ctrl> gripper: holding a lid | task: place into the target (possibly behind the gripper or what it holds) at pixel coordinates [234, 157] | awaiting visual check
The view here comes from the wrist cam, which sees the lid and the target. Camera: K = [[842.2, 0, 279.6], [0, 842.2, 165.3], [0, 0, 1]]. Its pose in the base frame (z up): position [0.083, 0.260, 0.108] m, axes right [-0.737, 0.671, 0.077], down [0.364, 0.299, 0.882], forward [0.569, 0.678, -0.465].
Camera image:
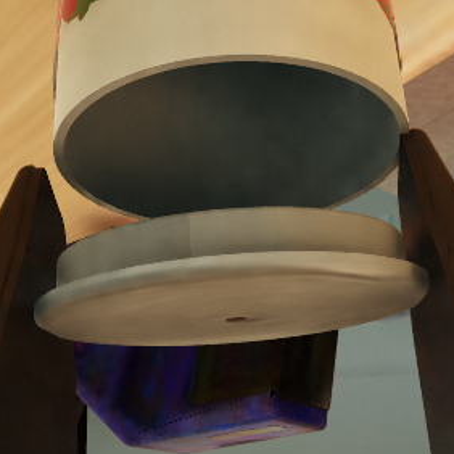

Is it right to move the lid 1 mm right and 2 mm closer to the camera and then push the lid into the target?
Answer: No. Swing the lid's back end 8° closer to the camera, pivoting on its leading end. Then make that move, and slide it straight in.
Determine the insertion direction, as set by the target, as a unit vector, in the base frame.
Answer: [0.00, 0.00, -1.00]
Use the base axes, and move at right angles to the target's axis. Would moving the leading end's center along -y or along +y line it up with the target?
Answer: -y
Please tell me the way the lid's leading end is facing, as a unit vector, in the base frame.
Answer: [-0.09, -0.11, -0.99]
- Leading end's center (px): (232, 256)
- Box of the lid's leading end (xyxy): [56, 205, 401, 292]
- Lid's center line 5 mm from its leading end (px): (235, 297)
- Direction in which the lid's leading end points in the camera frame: [-0.09, -0.94, 0.33]
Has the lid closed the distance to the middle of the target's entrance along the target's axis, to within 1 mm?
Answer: No
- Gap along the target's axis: 13 mm
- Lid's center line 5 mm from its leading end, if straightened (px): (234, 296)
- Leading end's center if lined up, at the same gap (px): (239, 249)
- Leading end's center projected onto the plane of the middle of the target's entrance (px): (227, 165)
